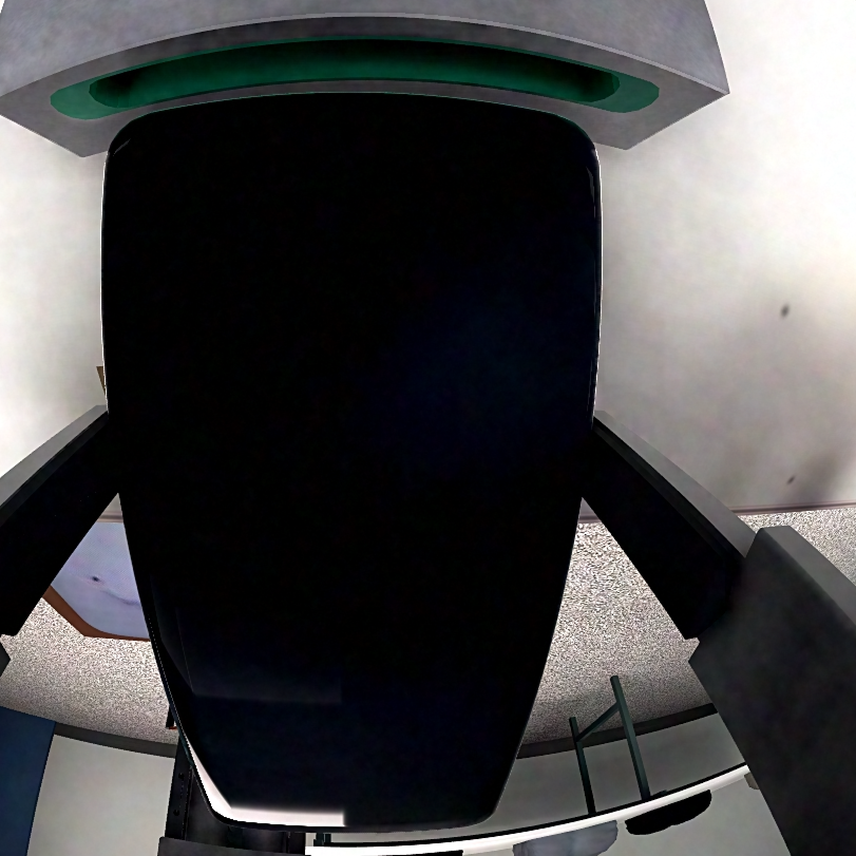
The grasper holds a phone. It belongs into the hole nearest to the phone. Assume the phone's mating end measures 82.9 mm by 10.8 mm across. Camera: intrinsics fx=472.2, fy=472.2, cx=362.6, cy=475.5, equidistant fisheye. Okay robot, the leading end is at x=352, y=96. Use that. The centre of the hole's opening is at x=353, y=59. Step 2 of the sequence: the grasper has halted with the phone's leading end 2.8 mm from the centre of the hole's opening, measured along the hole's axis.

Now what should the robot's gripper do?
Move the phone 7.6 mm nearer to the camera. Then push it straight in.
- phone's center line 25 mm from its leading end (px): x=351, y=236
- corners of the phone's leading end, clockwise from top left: x=125, y=110, x=580, y=112, x=560, y=129, x=145, y=127
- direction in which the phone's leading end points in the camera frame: [0.01, -0.95, -0.31]
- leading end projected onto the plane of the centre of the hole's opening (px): x=352, y=82
